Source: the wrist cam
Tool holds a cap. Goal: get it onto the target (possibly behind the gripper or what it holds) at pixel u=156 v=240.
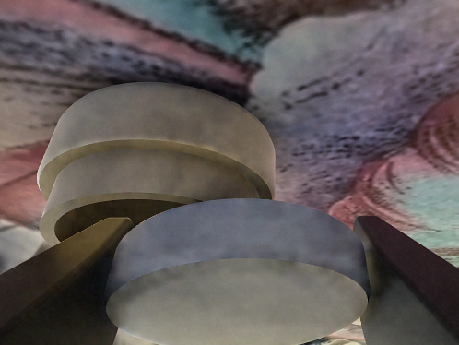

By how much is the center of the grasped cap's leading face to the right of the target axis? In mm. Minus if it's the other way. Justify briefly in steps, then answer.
Leading end at [244, 262], target at [156, 240]
Gap along the axis ≈ 3.6 mm
Pushed straight on, it lands at [245, 240]
Its miss has a component of 89.5 px right
Scale that way ≈ 6.15 px/mm
Offset = 89.5 / 6.15 = 14.6 mm
=> 14.6
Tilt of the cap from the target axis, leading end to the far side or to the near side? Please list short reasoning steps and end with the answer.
If it were straight, the cap would be seen about 71° from end-on
It's seen about 66° from end-on
Its back end leans 71 - 66 = 5° to the near side, so its leading end points to the far side
=> Far side
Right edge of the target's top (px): [258, 244]
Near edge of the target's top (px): [151, 192]
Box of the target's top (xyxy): [38, 192, 258, 273]
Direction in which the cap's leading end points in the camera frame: [-0.07, -0.72, 0.69]
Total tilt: 6 degrees
